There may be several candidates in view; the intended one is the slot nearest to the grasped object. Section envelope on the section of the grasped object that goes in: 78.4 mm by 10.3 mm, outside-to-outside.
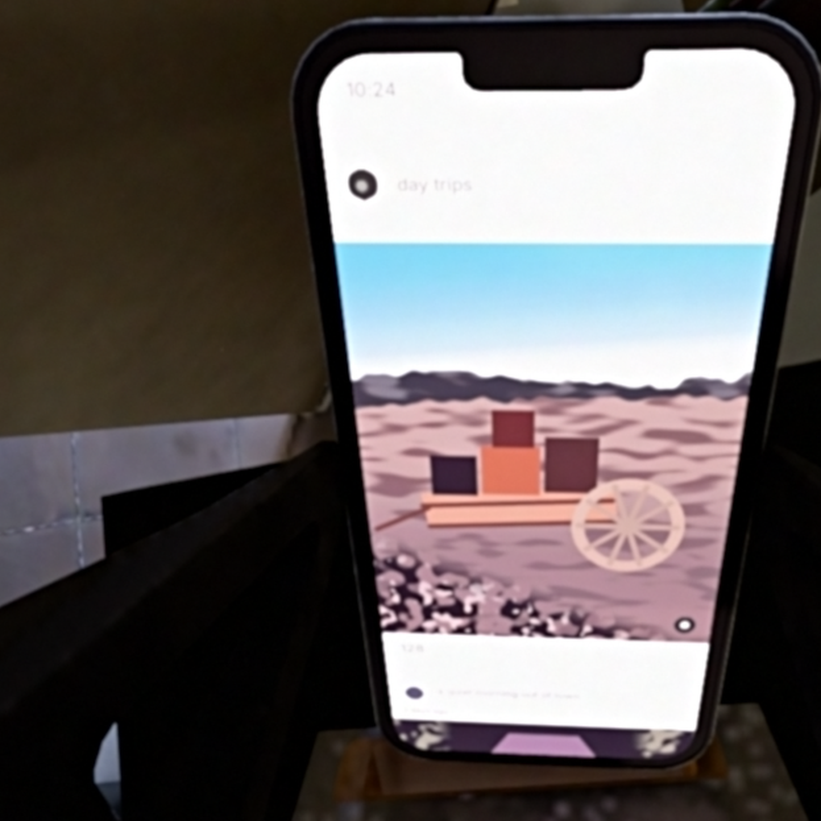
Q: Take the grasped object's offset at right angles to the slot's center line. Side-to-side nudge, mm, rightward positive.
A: -3.4 mm

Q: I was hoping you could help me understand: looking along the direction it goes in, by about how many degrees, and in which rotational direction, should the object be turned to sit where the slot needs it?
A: 3.5° counterclockwise

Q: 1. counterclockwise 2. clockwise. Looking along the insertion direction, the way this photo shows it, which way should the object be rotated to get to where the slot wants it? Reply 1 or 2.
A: 1

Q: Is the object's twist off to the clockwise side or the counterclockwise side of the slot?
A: clockwise

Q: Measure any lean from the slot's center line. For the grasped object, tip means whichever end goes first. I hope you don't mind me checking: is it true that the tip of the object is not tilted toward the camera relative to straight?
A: Yes

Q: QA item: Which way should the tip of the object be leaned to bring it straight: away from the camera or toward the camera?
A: The tip should be leaned 2.0° toward the camera.

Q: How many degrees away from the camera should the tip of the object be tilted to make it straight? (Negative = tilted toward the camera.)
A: -2.0°

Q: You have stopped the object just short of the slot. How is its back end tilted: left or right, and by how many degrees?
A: Right, 3.6°

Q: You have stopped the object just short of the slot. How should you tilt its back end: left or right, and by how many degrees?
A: Left, 3.6°
